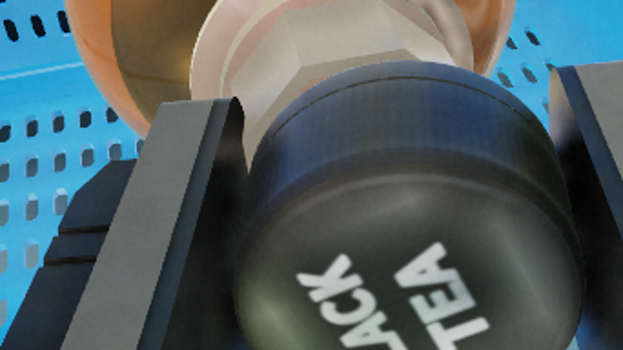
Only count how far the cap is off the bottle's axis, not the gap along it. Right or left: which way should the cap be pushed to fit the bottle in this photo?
It should be pushed to the left.
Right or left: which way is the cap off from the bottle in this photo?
It's off to the right.
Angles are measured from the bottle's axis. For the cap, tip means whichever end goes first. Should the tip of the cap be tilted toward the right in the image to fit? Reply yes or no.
no
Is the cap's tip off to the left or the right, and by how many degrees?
The right, 11.4°
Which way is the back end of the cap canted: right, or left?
It's canted left.
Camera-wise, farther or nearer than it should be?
Farther
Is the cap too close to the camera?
No.
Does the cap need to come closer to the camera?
Yes.
